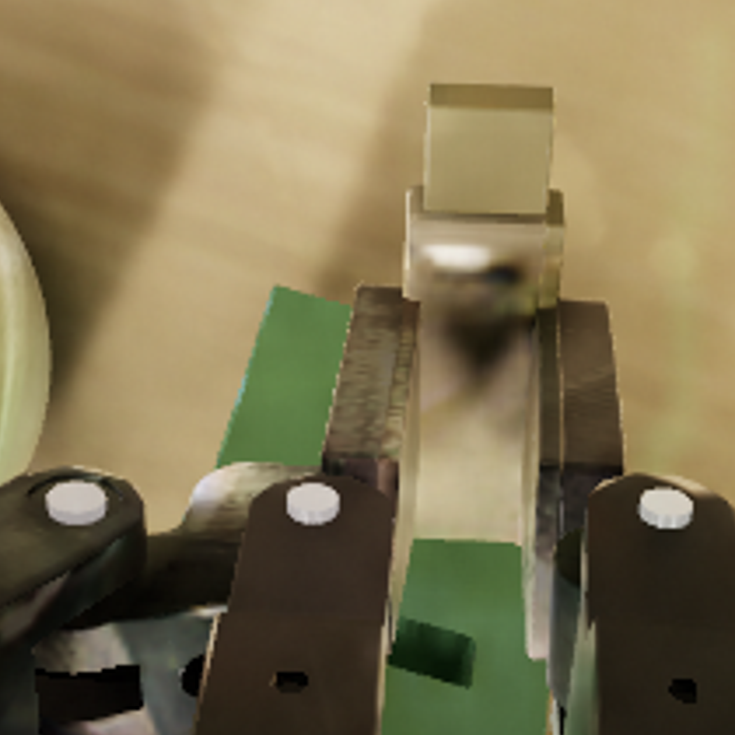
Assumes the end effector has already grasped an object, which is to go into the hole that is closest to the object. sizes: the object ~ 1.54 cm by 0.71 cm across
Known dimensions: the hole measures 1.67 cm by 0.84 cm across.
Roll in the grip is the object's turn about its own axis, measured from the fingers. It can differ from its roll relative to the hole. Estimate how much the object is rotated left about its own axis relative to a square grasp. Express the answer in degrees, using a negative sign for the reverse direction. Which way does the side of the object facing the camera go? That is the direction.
-2

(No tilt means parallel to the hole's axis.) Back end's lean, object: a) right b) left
b

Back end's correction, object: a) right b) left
a

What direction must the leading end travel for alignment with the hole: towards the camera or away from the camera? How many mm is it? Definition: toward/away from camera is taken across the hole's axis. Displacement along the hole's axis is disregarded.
Towards, 1.9 mm

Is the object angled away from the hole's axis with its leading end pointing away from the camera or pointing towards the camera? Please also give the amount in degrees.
Away, 4 deg

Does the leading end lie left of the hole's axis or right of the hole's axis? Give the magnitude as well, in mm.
Right, 1.2 mm

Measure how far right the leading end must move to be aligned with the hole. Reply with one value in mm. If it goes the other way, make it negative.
-1.2

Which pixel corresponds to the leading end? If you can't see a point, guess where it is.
(464, 522)

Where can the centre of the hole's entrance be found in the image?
(406, 644)

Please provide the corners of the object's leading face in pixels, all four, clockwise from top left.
(397, 498), (531, 503), (534, 547), (396, 543)

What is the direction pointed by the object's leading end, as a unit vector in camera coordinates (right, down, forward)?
[-0.02, 0.77, 0.64]

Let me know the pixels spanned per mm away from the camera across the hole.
6.1

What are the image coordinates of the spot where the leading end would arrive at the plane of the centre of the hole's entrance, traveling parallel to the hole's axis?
(420, 637)

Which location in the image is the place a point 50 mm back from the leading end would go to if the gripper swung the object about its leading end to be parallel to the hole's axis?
(606, 161)

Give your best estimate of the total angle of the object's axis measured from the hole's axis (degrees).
13 deg
